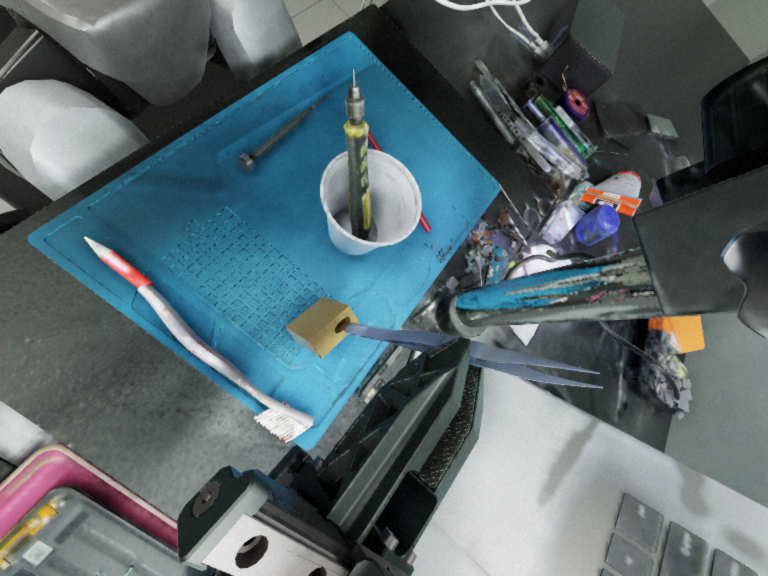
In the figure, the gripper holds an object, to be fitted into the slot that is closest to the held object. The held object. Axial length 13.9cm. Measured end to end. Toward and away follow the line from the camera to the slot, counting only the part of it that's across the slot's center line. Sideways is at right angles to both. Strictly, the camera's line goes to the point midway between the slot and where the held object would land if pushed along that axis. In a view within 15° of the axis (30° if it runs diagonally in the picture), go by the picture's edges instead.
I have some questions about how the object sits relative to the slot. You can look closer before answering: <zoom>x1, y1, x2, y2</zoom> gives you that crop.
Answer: <zoom>290, 270, 390, 370</zoom>
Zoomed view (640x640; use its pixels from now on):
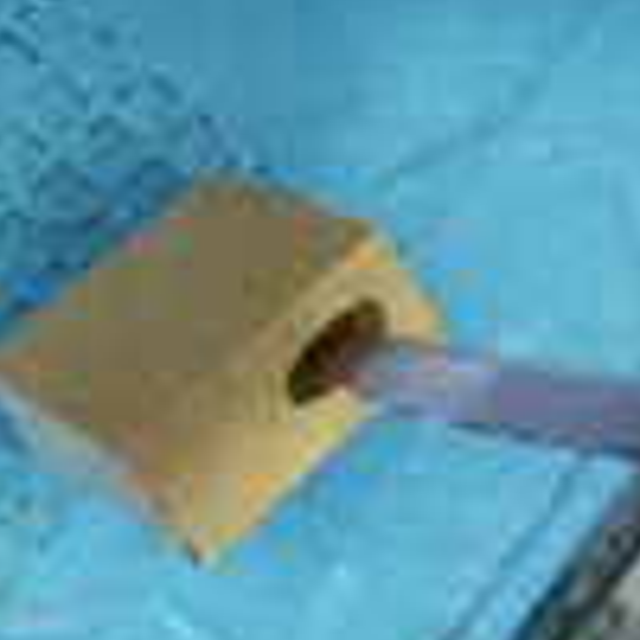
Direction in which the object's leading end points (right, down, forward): [-0.67, -0.02, 0.74]
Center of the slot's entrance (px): (336, 352)
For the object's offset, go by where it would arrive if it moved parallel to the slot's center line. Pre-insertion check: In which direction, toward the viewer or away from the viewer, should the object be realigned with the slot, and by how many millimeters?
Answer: Toward the viewer, 2.7 mm
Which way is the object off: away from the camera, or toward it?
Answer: away
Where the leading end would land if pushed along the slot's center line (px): (356, 359)
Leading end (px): (364, 363)
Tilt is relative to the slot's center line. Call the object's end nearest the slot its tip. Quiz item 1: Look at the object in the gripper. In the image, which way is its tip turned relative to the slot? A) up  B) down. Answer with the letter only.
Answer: B
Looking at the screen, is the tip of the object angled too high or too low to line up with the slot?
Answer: Too low
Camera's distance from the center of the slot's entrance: 19.4 cm
